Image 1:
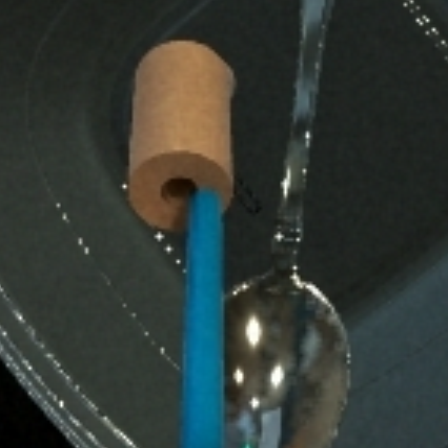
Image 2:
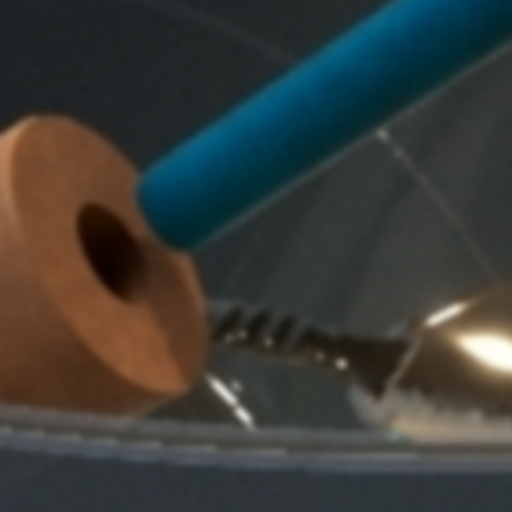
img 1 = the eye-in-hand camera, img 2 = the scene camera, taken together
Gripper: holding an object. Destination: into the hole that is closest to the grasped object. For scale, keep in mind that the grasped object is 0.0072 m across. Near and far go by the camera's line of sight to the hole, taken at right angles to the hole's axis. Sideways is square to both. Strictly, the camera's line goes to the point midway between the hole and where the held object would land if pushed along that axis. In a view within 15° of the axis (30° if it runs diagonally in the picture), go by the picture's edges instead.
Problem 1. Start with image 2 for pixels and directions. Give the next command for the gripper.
Swing the object's back end 4° toward the bottom of the picture, pivoting on its leading end. Move the object 0.7 mm toward the bottom of the picture and 5.7 mm toward the viewer. Then push it straight in.
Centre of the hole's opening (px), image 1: (179, 192)
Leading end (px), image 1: (205, 200)
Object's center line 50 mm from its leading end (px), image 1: (203, 354)
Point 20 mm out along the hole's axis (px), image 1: (179, 251)
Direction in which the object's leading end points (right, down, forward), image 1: [0.04, -0.57, 0.82]
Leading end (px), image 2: (161, 217)
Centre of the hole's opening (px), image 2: (113, 254)
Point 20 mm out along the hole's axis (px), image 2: (326, 134)
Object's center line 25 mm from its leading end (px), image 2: (413, 49)
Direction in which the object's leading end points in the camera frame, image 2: [-0.79, 0.41, 0.46]
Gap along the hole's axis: 2.2 mm
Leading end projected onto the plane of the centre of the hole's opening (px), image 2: (139, 230)
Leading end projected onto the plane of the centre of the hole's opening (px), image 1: (205, 194)
